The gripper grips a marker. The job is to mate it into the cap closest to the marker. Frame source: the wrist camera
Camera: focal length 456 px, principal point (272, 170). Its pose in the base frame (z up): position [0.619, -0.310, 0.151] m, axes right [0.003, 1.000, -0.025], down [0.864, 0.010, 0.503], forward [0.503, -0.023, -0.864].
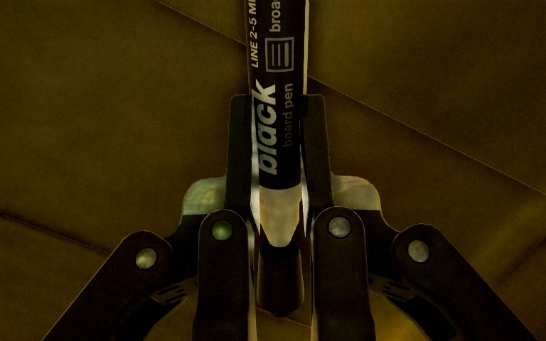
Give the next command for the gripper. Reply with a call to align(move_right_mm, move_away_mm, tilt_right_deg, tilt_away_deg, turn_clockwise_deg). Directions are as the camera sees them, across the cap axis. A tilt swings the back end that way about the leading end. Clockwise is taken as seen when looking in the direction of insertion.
align(-0.1, -2.4, 0, 1, 0)

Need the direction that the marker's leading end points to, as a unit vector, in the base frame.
[1.00, 0.01, -0.02]

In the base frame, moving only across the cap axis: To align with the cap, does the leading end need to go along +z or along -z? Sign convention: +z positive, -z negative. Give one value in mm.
2

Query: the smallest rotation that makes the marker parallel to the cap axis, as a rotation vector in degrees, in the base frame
[0, -1, 1]
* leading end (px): (279, 240)
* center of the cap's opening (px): (279, 250)
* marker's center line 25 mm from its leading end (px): (278, 184)
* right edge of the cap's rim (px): (299, 250)
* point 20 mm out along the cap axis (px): (278, 206)
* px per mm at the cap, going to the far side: 1.7
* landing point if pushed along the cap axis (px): (279, 246)
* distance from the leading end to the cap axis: 2 mm
